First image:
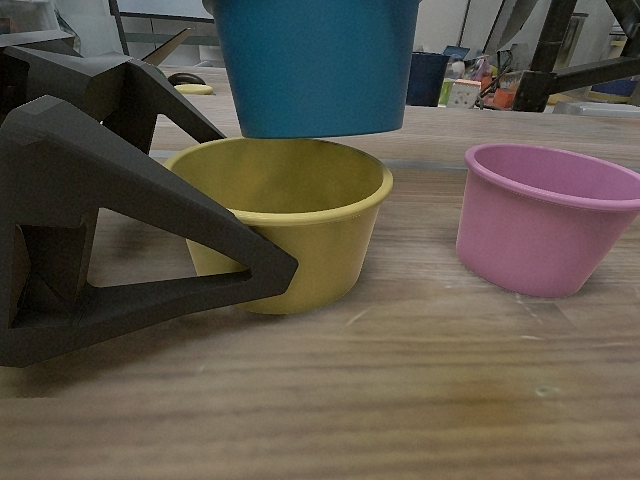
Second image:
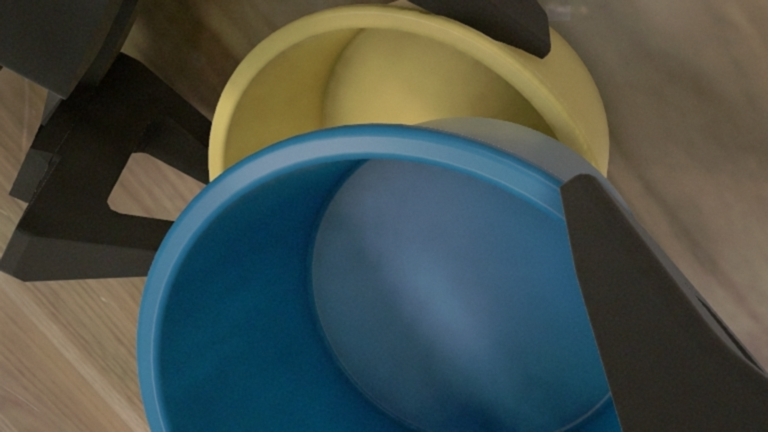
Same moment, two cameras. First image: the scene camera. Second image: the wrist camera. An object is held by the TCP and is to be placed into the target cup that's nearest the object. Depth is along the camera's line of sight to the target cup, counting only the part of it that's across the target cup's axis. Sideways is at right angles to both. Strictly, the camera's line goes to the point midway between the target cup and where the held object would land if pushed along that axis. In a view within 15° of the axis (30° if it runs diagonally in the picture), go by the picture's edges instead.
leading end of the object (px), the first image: [321, 131]
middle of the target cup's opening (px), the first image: [279, 165]
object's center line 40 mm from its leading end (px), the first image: [316, 22]
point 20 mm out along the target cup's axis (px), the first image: [279, 114]
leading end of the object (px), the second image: [471, 287]
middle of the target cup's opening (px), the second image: [389, 223]
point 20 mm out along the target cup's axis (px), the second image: [348, 274]
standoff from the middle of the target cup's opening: 11 mm
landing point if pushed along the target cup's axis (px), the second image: [487, 258]
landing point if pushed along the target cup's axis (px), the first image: [320, 156]
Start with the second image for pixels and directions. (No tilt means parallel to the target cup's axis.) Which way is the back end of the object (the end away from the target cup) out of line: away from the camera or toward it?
Toward it
